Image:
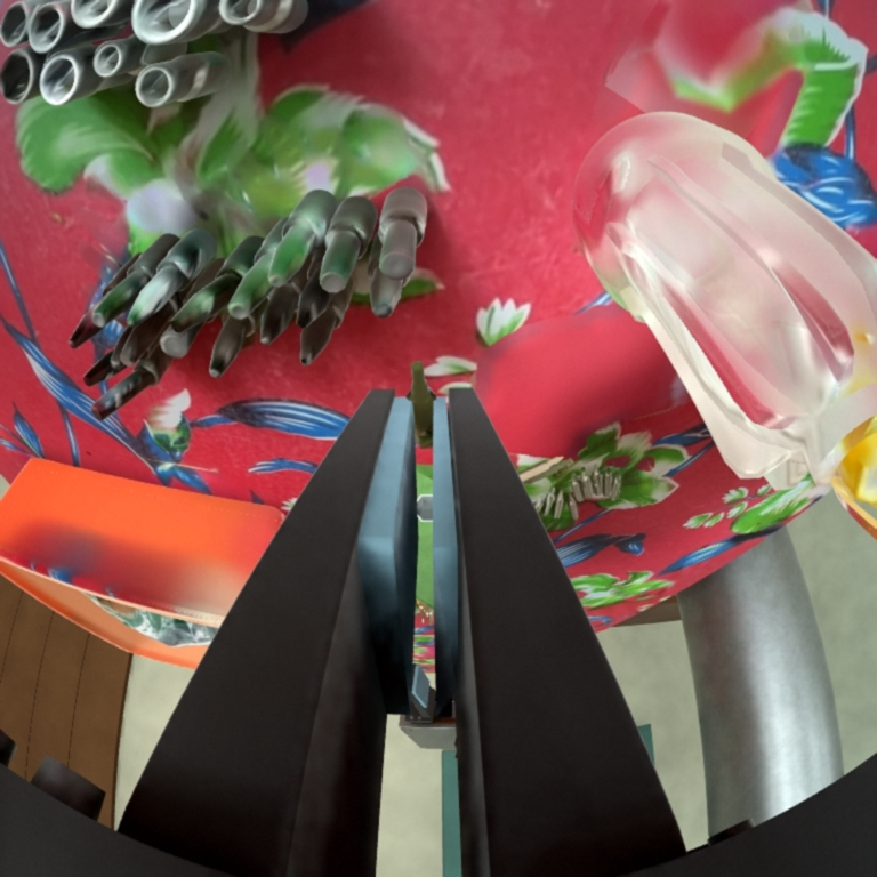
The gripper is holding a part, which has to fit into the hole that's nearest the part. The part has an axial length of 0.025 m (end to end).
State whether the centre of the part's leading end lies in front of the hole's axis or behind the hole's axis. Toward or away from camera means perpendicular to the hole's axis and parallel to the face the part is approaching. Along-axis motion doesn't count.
in front
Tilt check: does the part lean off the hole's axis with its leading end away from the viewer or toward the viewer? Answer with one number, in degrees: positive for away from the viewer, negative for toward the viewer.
0
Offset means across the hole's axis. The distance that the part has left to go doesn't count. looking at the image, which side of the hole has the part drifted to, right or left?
right
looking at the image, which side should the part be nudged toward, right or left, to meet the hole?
left
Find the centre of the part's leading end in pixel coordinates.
(426, 440)
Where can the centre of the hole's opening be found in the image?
(430, 508)
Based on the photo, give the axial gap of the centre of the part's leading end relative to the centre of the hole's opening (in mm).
56 mm
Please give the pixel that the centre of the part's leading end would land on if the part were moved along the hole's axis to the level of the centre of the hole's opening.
(437, 517)
